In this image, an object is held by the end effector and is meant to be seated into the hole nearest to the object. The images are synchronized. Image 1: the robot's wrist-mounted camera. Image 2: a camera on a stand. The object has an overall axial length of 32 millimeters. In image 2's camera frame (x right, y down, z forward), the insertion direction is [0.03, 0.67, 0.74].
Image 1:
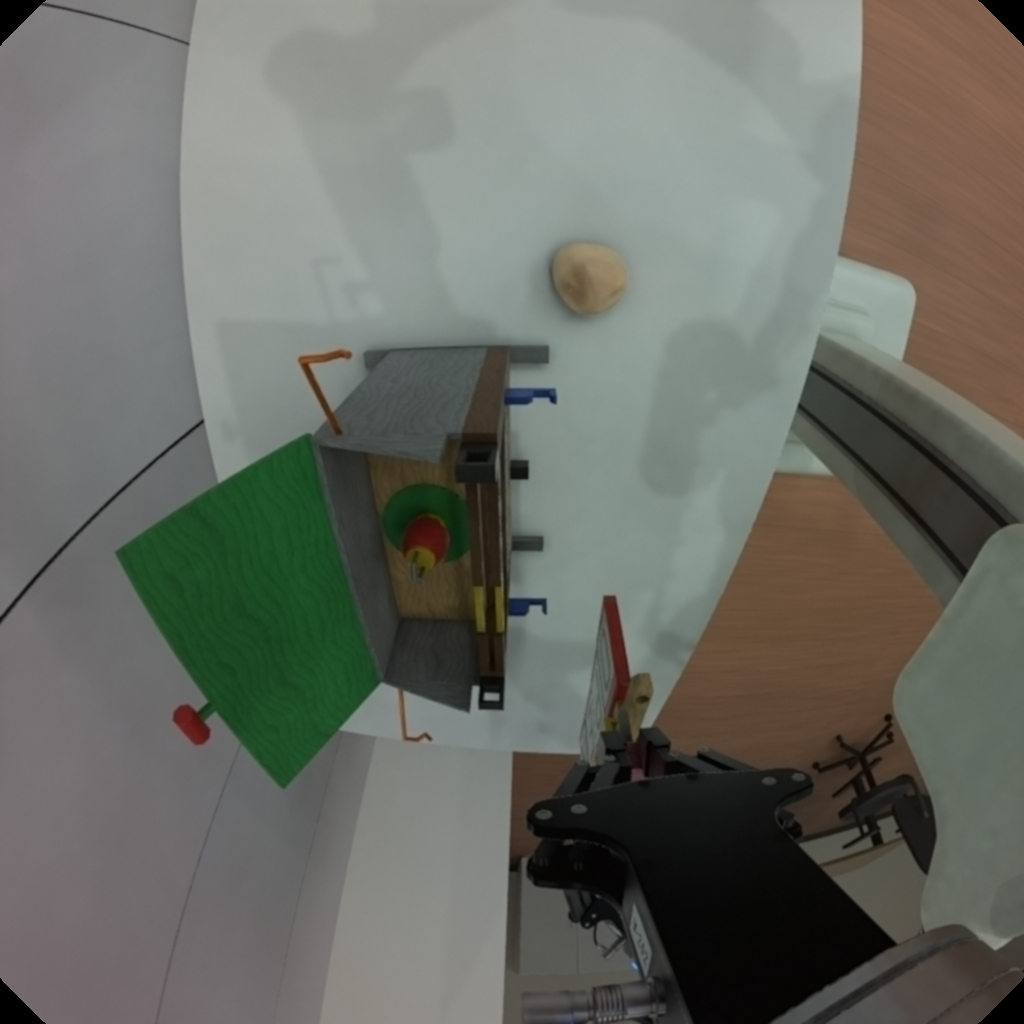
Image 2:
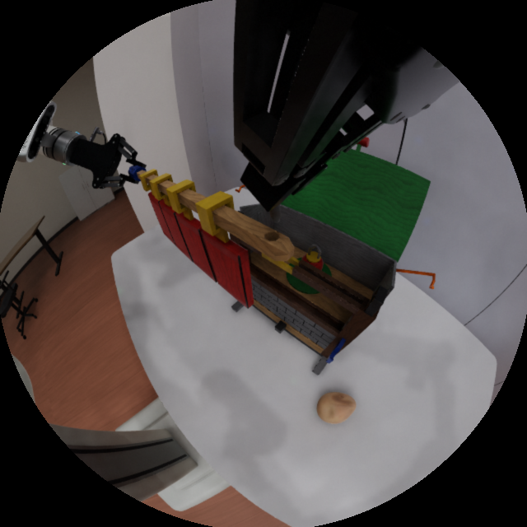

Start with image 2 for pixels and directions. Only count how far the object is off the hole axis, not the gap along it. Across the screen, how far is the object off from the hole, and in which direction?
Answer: 2.3 mm to the right
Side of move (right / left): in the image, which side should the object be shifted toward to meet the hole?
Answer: Left
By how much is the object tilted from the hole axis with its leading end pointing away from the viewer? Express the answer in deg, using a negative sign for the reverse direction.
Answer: -3
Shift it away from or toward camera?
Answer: Toward
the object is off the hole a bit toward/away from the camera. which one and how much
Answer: away, 9.1 mm
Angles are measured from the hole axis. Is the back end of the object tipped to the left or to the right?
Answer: left
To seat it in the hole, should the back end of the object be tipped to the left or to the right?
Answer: right
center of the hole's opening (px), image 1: [641, 699]
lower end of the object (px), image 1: [621, 707]
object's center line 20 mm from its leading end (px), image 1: [627, 749]
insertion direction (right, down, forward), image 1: [0.03, -0.56, 0.83]
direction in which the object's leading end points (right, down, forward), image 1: [-0.01, -0.67, 0.74]
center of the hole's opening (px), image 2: [271, 236]
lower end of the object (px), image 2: [276, 222]
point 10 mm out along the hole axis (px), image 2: [271, 217]
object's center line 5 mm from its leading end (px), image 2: [275, 213]
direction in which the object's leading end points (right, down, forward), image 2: [0.17, 0.71, 0.69]
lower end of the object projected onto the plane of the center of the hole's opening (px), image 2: [276, 224]
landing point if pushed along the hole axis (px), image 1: [621, 705]
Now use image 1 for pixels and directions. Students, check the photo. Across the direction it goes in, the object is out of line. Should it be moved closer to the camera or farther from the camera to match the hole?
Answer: Closer
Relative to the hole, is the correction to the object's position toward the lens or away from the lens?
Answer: Toward the lens
